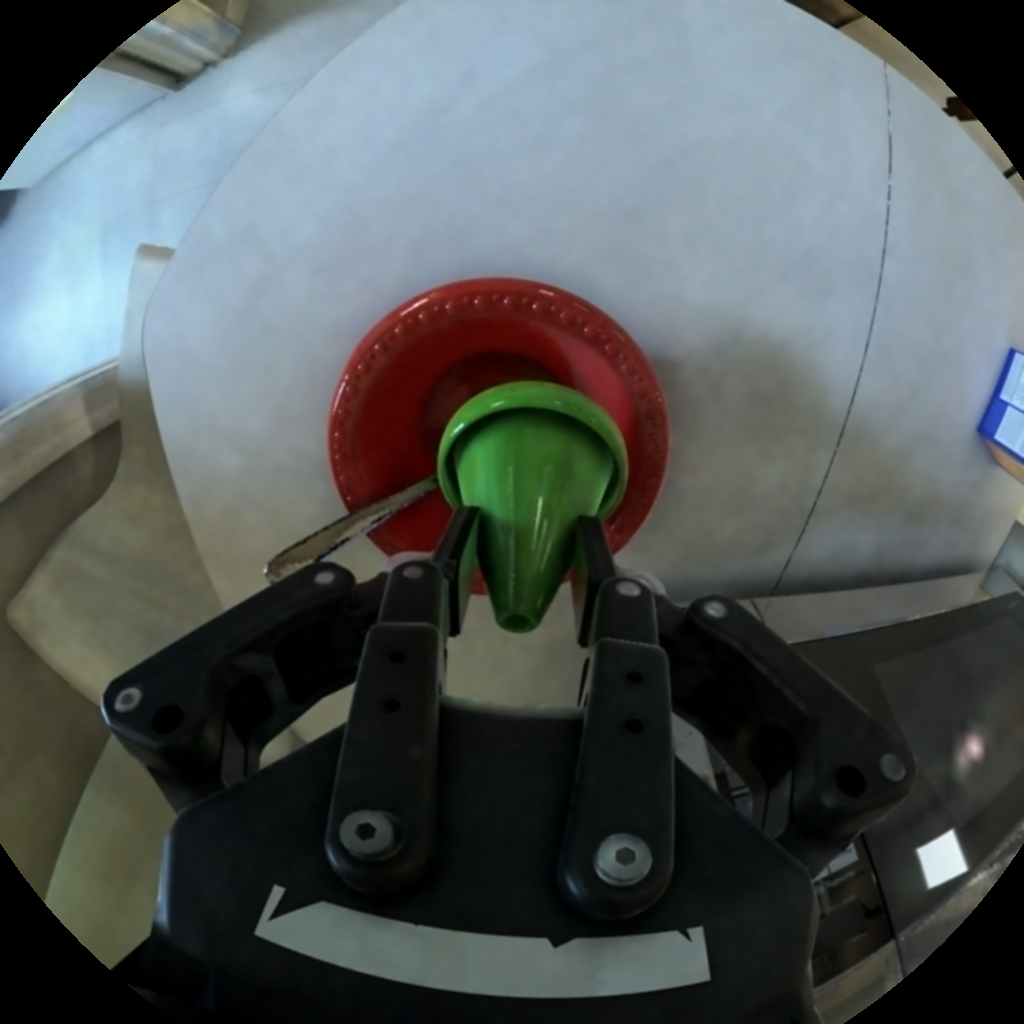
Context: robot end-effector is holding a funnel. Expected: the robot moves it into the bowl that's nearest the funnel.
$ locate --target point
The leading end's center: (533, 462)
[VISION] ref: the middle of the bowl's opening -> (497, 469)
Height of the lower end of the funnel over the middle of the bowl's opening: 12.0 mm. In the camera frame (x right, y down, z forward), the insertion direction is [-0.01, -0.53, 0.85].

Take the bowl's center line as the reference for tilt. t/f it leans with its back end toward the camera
false

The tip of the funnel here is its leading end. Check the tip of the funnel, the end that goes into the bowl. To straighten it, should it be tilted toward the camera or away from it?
Away from it

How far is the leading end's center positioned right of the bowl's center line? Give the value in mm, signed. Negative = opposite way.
14

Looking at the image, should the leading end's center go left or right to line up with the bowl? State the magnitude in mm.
14 mm left

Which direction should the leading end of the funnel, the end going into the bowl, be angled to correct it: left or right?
left

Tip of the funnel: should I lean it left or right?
Left.

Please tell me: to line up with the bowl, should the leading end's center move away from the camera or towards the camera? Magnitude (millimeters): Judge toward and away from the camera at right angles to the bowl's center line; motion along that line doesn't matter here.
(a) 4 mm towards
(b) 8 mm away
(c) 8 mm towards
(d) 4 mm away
b

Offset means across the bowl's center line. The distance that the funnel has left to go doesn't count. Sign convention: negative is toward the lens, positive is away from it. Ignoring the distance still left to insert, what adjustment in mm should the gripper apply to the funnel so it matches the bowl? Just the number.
8
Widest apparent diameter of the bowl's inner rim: 312 px
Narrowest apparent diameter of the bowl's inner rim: 285 px
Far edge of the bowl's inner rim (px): (505, 590)
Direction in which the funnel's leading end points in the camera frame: [0.09, -0.70, 0.71]
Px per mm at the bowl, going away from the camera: 2.2
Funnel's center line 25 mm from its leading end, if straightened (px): (537, 495)
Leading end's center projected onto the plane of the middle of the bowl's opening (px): (531, 449)
